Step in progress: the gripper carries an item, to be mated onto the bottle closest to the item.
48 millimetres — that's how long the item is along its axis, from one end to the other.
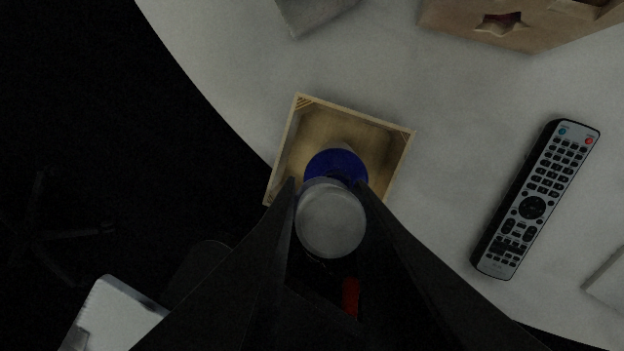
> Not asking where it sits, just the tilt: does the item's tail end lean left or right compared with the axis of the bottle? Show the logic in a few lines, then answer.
Leading end at (321, 204)
30 mm back along its center line: (327, 214)
If it were straight, that would be at (316, 229)
The difference has a component of 10.0 px right
At about 2.59 px/mm, that's 10.0 / 2.59 = 3.9 mm
Its tail end leans asin(3.9 / 30) = 7° that way, so its leading end points left
So: right
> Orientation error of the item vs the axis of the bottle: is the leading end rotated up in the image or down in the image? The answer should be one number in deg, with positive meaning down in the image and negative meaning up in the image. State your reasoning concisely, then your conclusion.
Leading end at (321, 204)
30 mm back along its center line: (327, 214)
If it were straight, that would be at (316, 229)
The difference has a component of 14.6 px up in the image
At about 2.44 px/mm, that's 14.6 / 2.44 = 6.0 mm
Its tail end leans asin(6.0 / 30) = 12° that way, so its leading end points down in the image
So: 12
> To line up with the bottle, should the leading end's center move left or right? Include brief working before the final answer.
Leading end at (321, 204), bottle at (335, 188)
Gap along the axis ≈ 37.6 mm
Pushed straight on, it lands at (324, 187)
Its miss has a component of 10.7 px left
Scale that way ≈ 1.49 px/mm
Offset = 10.7 / 1.49 = 7.2 mm
So: right
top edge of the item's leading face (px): (321, 176)
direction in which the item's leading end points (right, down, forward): [-0.03, 0.01, 1.00]
